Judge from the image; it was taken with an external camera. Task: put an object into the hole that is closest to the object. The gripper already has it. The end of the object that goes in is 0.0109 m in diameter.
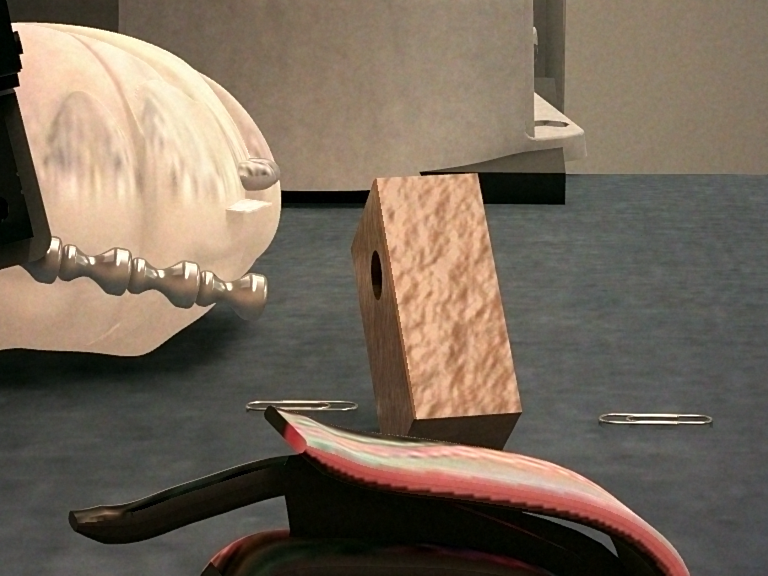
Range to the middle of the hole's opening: 60.8 cm

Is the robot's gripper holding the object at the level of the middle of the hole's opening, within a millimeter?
No
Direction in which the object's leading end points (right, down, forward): [0.94, 0.17, 0.29]
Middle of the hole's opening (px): (376, 275)
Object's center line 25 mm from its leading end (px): (156, 279)
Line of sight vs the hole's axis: 78°
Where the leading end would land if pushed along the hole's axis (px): (374, 292)

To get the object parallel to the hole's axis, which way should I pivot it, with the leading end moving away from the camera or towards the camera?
Towards

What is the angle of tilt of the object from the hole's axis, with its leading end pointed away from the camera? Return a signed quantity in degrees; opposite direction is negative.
4
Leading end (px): (262, 298)

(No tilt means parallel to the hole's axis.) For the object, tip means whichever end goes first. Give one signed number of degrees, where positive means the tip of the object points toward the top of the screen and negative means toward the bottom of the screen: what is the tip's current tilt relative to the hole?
-13

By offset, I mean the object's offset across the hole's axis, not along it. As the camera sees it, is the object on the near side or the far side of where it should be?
the far side

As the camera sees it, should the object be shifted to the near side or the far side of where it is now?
the near side
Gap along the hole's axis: 27 mm
